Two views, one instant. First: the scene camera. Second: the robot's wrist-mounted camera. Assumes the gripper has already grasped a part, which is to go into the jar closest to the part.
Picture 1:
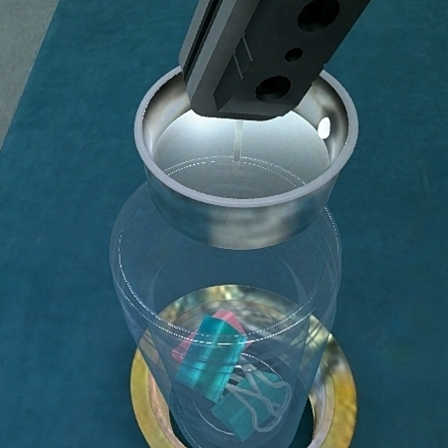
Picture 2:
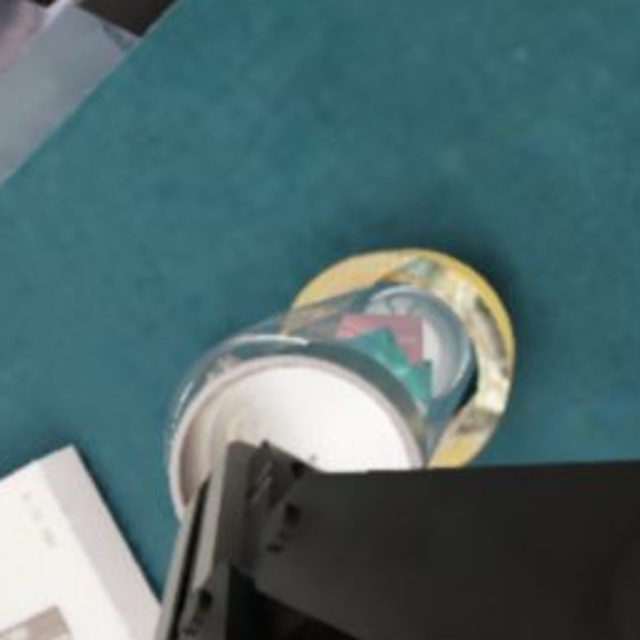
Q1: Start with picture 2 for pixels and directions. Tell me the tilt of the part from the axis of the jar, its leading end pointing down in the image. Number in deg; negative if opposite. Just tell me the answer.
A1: -2

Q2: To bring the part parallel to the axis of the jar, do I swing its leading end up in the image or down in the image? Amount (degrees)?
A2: 2° down

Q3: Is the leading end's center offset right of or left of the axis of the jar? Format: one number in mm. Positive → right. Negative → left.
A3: 14.2

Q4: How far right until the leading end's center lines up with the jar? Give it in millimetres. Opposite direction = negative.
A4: -14.2

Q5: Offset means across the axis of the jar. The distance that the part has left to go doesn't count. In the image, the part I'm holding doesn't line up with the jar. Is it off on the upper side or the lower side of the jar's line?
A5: upper

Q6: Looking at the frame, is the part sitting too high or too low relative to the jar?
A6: Too high

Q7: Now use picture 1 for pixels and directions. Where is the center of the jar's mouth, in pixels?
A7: (217, 239)

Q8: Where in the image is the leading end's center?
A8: (235, 174)

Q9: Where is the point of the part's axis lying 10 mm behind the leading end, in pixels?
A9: (237, 150)

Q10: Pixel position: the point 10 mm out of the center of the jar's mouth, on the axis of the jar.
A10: (215, 220)

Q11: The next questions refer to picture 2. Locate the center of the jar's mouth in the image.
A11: (277, 456)

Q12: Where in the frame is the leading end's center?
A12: (321, 447)

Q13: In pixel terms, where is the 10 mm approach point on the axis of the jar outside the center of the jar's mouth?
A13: (261, 470)

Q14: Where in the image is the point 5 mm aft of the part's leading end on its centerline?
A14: (315, 455)

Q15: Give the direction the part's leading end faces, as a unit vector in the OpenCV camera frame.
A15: [0.17, -0.15, 0.97]

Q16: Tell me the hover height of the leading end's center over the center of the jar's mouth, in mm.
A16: 10.0

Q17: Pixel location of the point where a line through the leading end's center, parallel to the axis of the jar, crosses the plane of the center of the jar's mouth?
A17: (334, 435)

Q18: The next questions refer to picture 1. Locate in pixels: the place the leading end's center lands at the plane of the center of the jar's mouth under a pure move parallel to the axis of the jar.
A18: (236, 195)
